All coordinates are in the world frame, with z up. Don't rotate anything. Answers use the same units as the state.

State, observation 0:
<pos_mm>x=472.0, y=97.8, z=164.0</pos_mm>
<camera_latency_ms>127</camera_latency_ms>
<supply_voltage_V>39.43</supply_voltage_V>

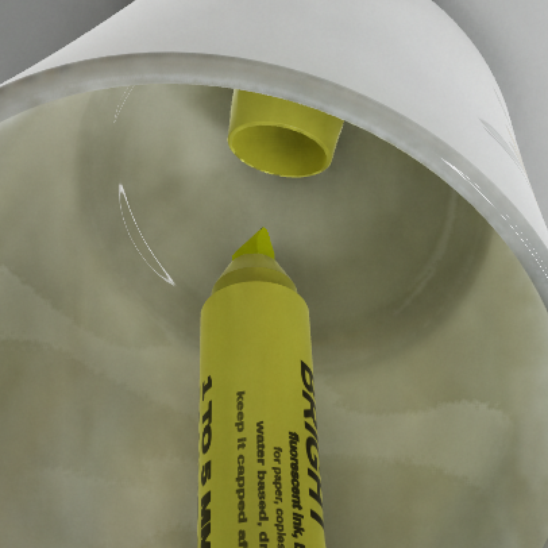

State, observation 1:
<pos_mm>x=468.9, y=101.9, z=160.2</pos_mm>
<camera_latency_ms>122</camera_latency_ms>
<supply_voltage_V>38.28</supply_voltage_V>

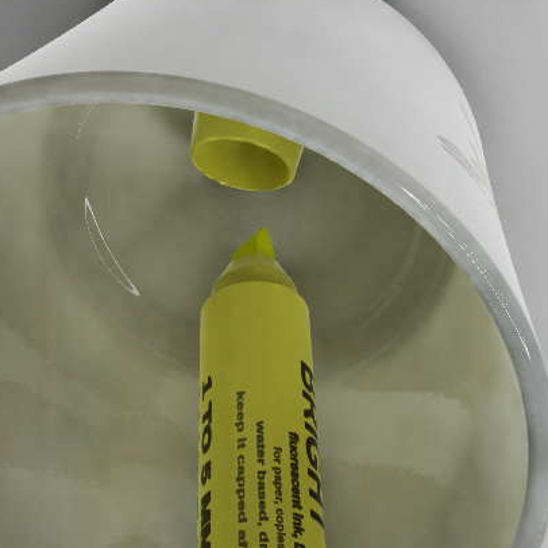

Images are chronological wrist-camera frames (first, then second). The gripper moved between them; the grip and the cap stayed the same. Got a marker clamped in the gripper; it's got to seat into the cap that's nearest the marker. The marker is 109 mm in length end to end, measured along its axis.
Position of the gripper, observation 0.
x=472.0, y=97.8, z=164.0
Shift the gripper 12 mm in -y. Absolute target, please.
x=468.9, y=89.9, z=160.2
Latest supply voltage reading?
38.28 V
